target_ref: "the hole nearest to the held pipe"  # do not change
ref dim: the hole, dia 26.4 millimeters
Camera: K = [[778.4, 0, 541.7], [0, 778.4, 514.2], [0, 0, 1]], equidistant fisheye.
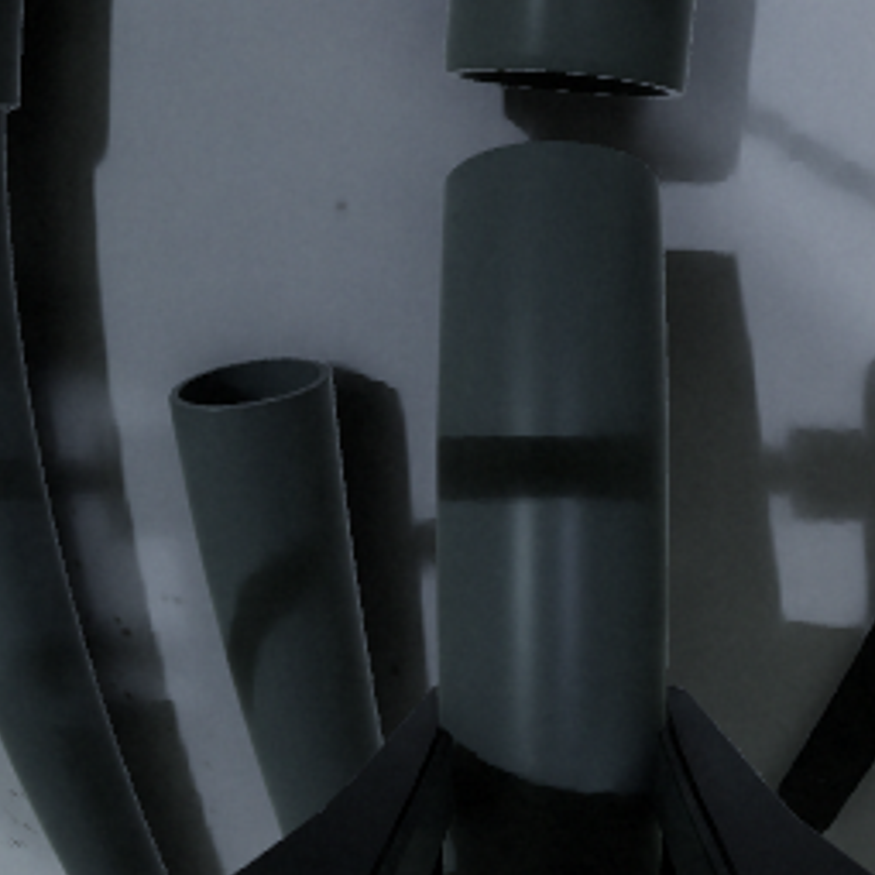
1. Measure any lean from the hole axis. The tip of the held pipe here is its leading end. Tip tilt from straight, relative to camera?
28° away from the camera.
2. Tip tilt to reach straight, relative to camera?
28° toward the camera.
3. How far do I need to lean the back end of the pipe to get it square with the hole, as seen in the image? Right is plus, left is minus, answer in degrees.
-5°
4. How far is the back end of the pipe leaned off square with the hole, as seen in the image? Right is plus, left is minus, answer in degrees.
5°
